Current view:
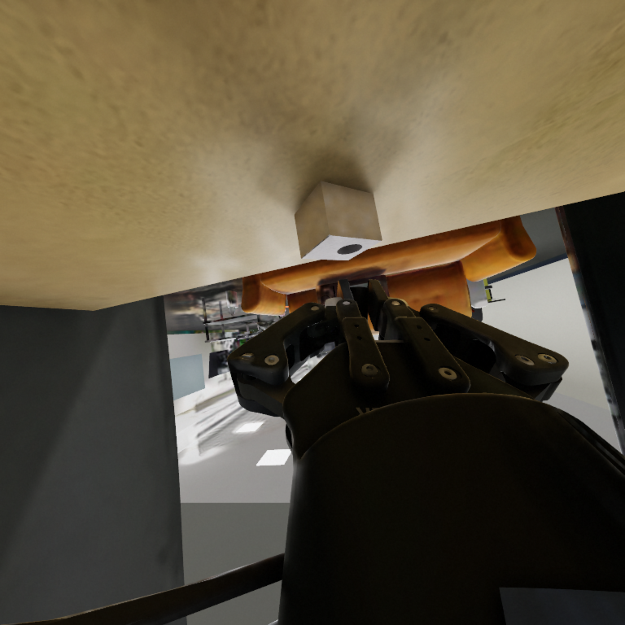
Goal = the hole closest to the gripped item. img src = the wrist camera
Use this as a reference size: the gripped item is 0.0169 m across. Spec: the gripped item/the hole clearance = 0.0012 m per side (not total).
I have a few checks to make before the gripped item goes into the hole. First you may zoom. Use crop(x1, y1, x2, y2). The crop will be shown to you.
crop(310, 210, 420, 320)
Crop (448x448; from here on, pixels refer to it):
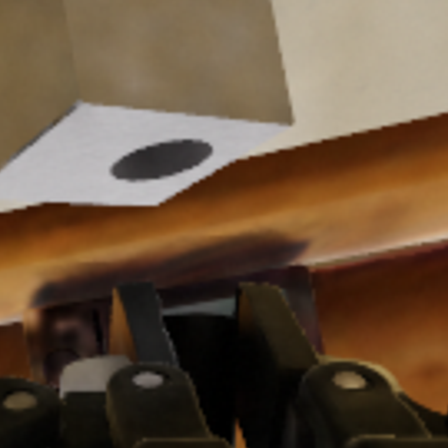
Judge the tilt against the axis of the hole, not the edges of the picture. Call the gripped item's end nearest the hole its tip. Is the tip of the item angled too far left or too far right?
Too far right
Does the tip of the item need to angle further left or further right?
Further left
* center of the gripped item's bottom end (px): (192, 322)
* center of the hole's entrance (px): (161, 161)
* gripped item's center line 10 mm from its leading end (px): (192, 376)
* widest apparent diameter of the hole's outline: 105 px
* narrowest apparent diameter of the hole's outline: 35 px
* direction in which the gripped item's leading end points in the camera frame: [0.02, -0.99, 0.10]
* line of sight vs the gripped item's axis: 78.2°
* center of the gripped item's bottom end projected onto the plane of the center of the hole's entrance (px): (163, 160)
